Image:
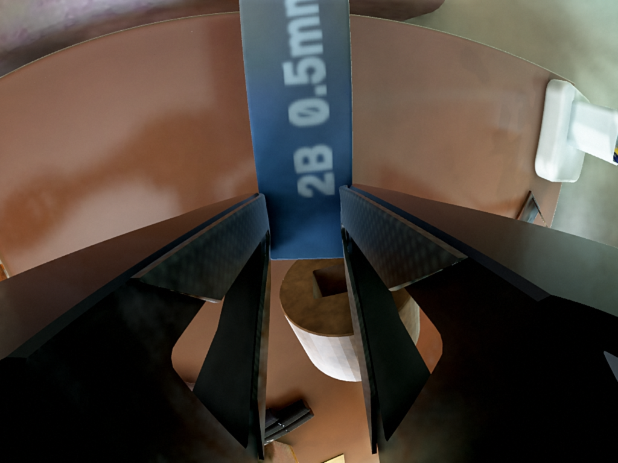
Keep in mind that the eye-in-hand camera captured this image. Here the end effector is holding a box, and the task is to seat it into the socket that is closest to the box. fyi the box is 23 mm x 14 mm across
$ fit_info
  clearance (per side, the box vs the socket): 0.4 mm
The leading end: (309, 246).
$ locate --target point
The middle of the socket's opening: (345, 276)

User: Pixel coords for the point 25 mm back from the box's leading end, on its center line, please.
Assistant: (304, 165)
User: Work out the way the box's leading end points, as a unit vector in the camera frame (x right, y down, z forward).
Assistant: [0.05, 0.85, 0.52]
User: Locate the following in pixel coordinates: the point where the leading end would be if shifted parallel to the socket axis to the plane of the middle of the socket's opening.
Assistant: (326, 291)
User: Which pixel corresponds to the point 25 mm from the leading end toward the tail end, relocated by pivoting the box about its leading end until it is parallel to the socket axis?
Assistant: (281, 170)
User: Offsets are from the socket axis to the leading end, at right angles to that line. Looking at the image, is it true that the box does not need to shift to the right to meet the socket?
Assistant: No
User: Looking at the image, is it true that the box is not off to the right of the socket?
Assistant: Yes
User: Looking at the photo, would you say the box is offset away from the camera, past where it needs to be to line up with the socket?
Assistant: No
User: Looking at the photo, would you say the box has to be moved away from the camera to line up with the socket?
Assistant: Yes
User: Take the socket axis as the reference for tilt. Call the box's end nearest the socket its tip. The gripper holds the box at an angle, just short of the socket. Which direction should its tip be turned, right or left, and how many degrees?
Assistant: Right, 14 degrees
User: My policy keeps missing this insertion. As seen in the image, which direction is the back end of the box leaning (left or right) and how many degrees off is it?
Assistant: Right, 14 degrees
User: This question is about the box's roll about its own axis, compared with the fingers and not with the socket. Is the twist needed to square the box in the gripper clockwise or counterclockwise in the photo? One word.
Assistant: counterclockwise
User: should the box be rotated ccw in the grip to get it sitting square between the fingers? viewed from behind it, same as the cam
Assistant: yes
